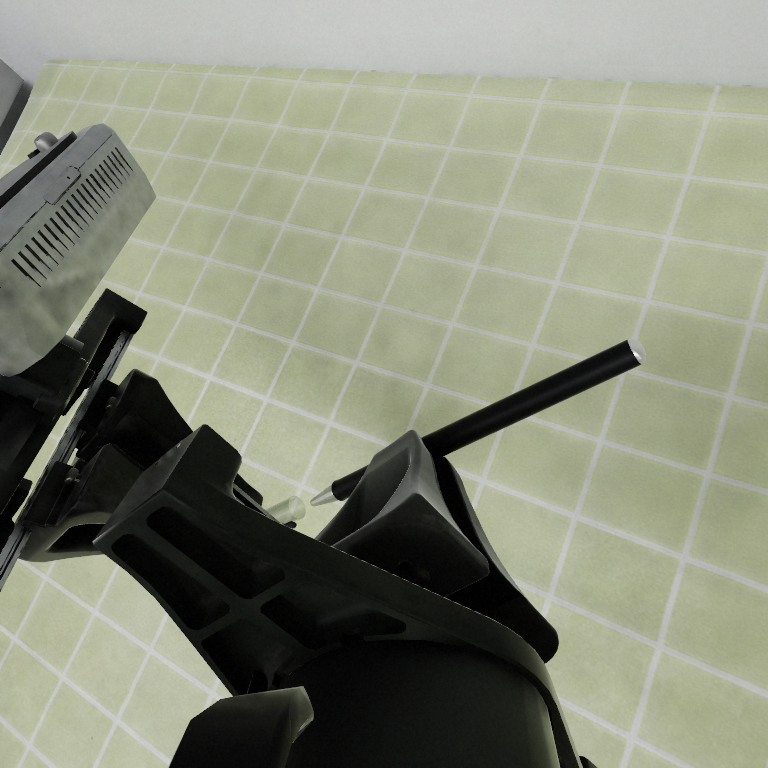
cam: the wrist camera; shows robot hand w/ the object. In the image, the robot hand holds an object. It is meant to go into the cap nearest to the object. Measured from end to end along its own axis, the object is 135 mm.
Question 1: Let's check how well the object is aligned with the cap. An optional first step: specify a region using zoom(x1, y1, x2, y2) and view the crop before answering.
zoom(280, 430, 390, 540)
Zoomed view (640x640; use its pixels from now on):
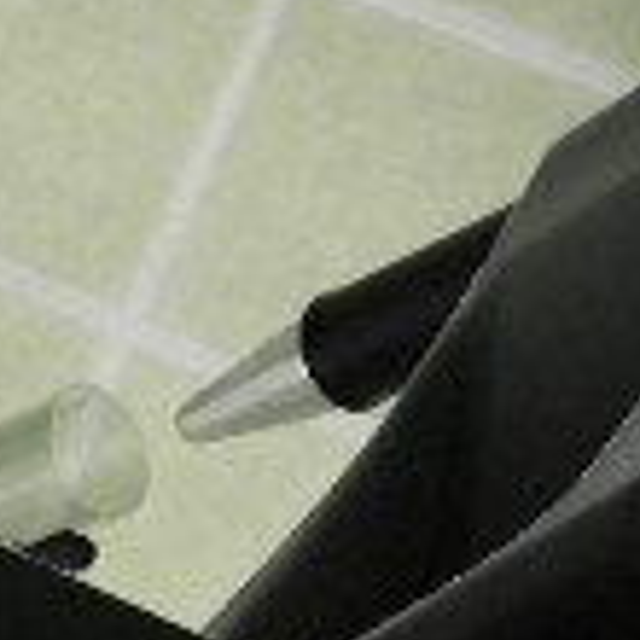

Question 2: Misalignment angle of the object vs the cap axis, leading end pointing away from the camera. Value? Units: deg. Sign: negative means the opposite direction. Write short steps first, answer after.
Leading end at (190, 425)
20 mm back along its center line: (391, 331)
If it were straight, that would be at (405, 325)
The difference has a component of 14.4 px toward the camera
At about 8.66 px/mm, that's 14.4 / 8.66 = 1.7 mm
Its rear end leans asin(1.7 / 20) = 5° that way, so its leading end points away from the camera
=> 5

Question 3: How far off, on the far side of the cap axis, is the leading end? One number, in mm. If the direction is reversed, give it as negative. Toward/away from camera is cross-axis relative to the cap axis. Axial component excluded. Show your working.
Leading end at (190, 425), cap at (99, 451)
Gap along the axis ≈ 1.5 mm
Pushed straight in, it lands at (174, 432)
Its miss has a component of 76.7 px away from the camera
Scale that way ≈ 9.56 px/mm
Offset = 76.7 / 9.56 = 8.0 mm
=> 8.0
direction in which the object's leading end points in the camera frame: [-0.74, 0.43, 0.52]
